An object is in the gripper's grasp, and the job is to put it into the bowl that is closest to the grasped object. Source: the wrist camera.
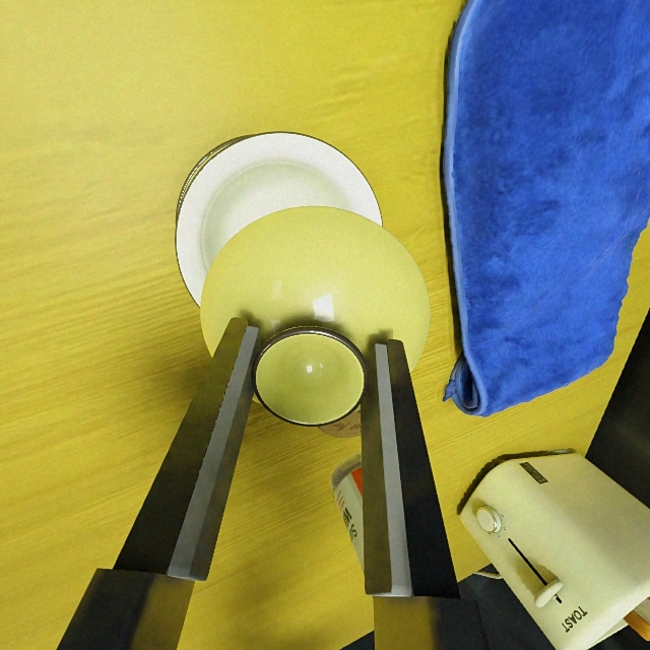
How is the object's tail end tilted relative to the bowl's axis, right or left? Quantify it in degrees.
left, 20°
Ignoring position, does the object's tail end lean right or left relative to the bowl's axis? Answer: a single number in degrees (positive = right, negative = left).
-20
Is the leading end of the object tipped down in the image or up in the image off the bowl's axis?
down
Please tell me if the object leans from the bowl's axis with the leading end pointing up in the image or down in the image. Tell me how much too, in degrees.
down, 3°
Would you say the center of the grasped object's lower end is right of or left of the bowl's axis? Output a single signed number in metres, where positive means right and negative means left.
-0.002
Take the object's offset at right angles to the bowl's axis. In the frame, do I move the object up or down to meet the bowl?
up
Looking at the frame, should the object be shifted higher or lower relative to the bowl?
Higher
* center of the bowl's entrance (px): (291, 255)
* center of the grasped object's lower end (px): (315, 326)
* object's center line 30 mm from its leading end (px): (310, 377)
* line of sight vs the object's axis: 25°
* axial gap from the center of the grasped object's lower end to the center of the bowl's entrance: 0.042 m
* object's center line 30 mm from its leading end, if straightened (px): (350, 378)
